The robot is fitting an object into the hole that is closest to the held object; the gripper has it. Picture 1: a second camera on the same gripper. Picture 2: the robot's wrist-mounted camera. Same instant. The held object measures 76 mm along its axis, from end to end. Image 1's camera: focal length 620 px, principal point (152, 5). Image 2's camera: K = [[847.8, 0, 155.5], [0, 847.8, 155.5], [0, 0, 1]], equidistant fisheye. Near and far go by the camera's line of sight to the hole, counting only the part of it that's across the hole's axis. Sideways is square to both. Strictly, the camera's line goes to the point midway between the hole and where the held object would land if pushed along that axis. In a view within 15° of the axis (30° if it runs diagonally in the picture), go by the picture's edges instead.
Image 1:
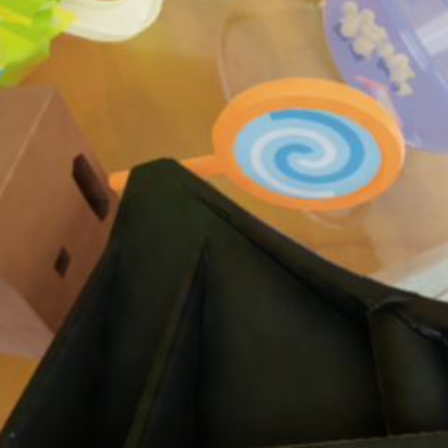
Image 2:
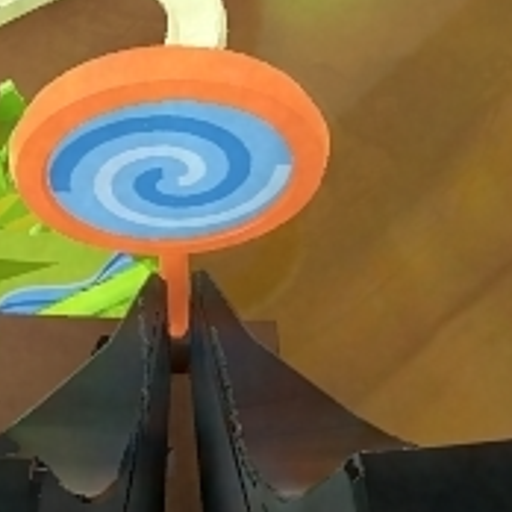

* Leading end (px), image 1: (110, 182)
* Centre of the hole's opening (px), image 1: (91, 188)
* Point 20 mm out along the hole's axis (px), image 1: (162, 191)
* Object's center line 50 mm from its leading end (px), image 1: (287, 151)
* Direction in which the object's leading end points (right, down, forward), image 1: [-0.85, 0.27, 0.44]
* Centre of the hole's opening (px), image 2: (156, 354)
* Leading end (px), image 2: (176, 328)
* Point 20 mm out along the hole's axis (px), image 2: (175, 318)
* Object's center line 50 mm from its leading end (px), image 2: (170, 181)
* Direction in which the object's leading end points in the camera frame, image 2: [0.04, 0.58, 0.81]
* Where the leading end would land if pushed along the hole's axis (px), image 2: (173, 333)
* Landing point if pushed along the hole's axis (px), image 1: (101, 182)
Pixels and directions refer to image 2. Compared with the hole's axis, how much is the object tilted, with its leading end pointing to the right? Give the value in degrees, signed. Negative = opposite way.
12
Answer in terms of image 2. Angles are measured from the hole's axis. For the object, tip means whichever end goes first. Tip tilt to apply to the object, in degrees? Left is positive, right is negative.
+12°
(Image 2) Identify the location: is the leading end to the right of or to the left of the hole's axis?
Right
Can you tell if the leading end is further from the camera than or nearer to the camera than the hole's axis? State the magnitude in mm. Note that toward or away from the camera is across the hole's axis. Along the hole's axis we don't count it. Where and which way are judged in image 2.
Further, 5.6 mm
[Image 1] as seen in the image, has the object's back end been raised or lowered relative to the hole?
it's been raised.
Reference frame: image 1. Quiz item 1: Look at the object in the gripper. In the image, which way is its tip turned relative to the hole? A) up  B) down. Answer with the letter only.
B
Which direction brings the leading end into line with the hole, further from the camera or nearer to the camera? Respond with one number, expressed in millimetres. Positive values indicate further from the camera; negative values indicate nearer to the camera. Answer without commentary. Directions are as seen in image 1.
-5.4
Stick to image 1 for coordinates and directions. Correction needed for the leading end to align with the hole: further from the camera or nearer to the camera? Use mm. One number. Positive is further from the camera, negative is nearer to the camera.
-5.4
